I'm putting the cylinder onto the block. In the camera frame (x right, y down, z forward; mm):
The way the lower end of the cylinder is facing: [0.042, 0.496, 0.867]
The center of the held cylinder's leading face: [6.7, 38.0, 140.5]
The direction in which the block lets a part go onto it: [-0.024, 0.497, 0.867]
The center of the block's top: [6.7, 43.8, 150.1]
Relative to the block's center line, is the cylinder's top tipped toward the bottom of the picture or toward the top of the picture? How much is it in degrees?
0 degrees
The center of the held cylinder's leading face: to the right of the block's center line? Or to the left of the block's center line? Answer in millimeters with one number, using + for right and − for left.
-0.3
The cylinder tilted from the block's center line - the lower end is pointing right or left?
right
